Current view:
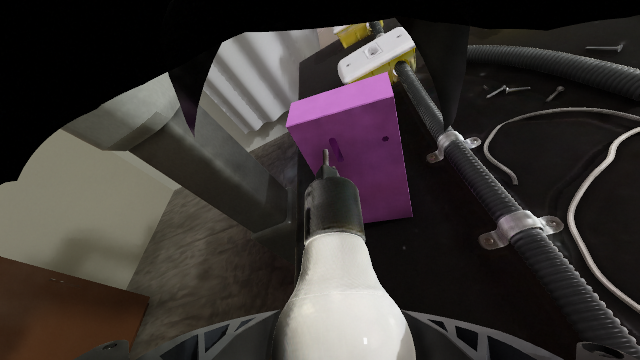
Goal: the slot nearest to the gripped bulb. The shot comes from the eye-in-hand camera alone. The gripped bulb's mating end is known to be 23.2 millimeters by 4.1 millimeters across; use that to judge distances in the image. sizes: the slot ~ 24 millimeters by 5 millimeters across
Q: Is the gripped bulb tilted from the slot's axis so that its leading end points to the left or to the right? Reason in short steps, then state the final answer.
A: Leading end at (329, 159)
50 mm back along its center line: (333, 222)
If it were straight, that would be at (326, 221)
The difference has a component of 7.2 px to the right
At about 1.74 px/mm, that's 7.2 / 1.74 = 4.1 mm
Its rear end leans asin(4.1 / 50) = 5° that way, so its leading end points to the left
Answer: Left
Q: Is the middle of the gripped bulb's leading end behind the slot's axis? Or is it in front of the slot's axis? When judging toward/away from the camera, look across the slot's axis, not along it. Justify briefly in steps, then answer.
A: Leading end at (329, 159), slot at (336, 150)
Gap along the axis ≈ 3.5 mm
Pushed straight in, it lands at (329, 155)
Its miss has a component of 5.5 px away from the viewer
Scale that way ≈ 1.03 px/mm
Offset = 5.5 / 1.03 = 5.3 mm
Answer: Behind
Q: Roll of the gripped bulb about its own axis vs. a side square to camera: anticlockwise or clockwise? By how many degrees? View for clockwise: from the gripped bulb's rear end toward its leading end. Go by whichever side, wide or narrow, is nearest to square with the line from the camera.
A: Anticlockwise, 15°
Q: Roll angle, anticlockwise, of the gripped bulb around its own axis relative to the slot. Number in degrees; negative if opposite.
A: -2
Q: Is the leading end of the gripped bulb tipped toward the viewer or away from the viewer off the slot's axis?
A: Toward
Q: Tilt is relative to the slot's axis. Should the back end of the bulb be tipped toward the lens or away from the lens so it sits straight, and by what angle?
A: Toward the lens, 2°
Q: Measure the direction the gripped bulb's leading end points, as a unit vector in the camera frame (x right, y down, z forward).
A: [-0.03, -0.79, 0.61]
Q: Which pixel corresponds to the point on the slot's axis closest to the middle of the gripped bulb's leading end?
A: (336, 154)
